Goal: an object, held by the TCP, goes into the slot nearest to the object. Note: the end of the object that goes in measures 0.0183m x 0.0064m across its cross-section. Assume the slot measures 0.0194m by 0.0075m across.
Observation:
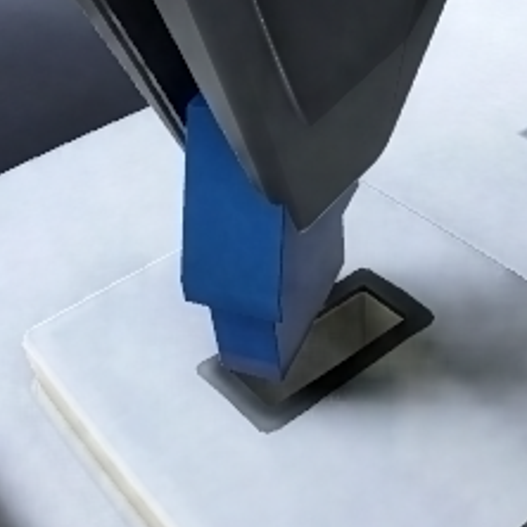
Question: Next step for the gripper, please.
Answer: Turn the object 29 degrees clockwise, as seen from its tail end. Move the object 3.3 mm right. Then push it straight in.
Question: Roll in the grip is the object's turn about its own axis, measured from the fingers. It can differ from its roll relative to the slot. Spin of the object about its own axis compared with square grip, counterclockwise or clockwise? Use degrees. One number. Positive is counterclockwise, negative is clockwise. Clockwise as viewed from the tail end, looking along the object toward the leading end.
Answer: 27
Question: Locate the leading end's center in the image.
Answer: (286,311)
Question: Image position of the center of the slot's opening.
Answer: (320,342)
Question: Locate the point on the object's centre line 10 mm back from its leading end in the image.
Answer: (278,235)
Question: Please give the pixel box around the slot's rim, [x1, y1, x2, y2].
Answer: [226, 283, 409, 409]
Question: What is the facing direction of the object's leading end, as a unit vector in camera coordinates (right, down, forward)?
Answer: [0.10, 0.73, 0.67]
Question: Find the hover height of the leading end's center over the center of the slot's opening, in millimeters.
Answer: 4.7 mm
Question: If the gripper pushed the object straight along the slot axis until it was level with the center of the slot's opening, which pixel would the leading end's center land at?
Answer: (289,343)
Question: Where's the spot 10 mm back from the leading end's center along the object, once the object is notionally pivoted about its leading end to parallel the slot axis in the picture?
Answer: (280,234)
